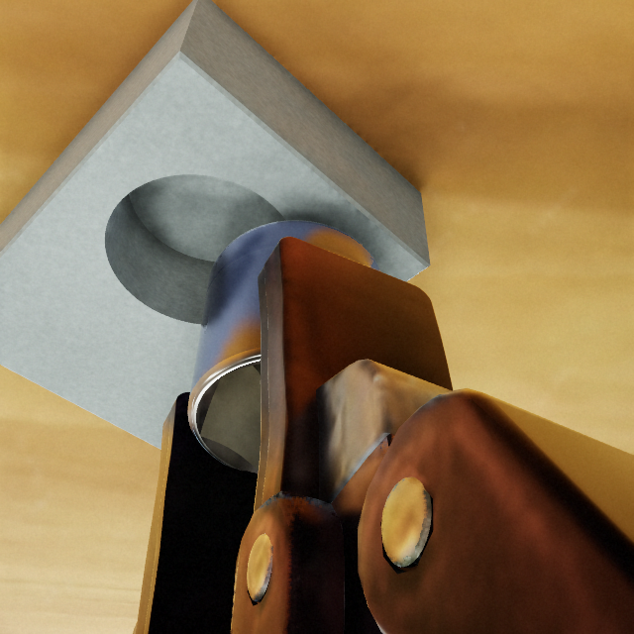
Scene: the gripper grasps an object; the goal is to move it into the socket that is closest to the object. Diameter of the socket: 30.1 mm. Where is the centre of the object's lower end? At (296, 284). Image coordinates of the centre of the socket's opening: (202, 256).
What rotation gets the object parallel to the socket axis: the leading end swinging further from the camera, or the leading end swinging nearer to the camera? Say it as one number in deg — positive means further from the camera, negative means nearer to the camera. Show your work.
Leading end at (296, 284)
10 mm back along its center line: (295, 329)
If it were straight, that would be at (293, 330)
The difference has a component of 1.2 px nearer to the camera
At about 4.81 px/mm, that's 1.2 / 4.81 = 0.2 mm
Its back end leans asin(0.2 / 10) = 1° that way, so its leading end points further from the camera
=> -1
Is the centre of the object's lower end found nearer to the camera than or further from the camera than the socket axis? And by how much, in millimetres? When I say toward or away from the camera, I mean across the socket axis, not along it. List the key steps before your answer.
Leading end at (296, 284), socket at (202, 256)
Gap along the axis ≈ 2.2 mm
Pushed straight in, it lands at (297, 275)
Its miss has a component of 5.2 px further from the camera
Scale that way ≈ 4.82 px/mm
Offset = 5.2 / 4.82 = 1.1 mm
=> 1.1 mm further
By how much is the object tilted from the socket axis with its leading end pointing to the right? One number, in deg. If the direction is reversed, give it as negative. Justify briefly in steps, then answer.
Leading end at (296, 284)
10 mm back along its center line: (295, 329)
If it were straight, that would be at (293, 330)
The difference has a component of 1.7 px to the right
At about 6.8 px/mm, that's 1.7 / 6.8 = 0.2 mm
Its back end leans asin(0.2 / 10) = 1° that way, so its leading end points to the left
=> -1
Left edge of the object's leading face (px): (211, 274)
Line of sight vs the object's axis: 41°
